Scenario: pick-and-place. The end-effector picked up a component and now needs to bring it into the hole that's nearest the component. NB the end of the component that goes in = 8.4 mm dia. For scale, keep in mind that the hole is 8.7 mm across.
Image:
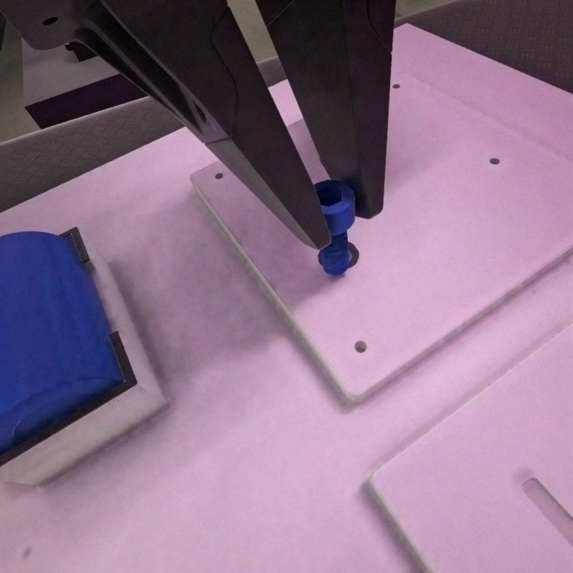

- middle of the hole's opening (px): (338, 255)
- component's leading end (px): (336, 265)
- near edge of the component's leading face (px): (336, 276)
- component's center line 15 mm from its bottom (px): (333, 231)
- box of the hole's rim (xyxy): [324, 244, 352, 266]
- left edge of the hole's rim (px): (324, 255)
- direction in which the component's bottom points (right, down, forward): [0.16, 0.58, 0.80]
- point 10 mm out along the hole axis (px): (337, 234)
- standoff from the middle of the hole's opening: 1.0 mm
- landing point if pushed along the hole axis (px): (336, 267)

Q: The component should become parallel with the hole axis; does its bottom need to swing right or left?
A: left

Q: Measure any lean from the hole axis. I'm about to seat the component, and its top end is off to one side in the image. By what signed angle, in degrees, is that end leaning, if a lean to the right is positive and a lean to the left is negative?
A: -2°

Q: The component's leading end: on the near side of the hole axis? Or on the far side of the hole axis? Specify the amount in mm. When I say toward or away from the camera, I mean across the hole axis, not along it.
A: 4.9 mm to the near side

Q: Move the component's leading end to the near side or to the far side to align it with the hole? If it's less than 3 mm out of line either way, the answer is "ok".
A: far side

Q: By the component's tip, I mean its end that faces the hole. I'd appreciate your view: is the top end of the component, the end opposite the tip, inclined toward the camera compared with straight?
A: No

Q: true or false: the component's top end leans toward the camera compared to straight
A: false
